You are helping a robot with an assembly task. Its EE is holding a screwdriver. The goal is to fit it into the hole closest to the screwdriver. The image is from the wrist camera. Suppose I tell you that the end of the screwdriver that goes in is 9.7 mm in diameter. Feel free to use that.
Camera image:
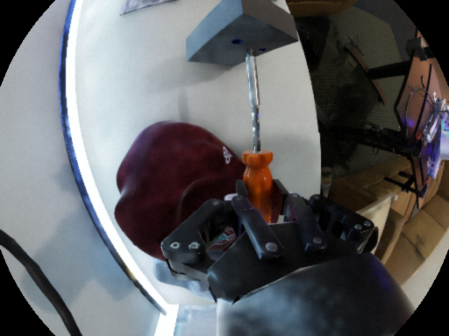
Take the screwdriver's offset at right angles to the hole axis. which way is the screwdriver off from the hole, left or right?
right
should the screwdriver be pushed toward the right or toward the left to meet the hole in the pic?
toward the left
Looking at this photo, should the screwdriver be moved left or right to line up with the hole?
It should be moved left.
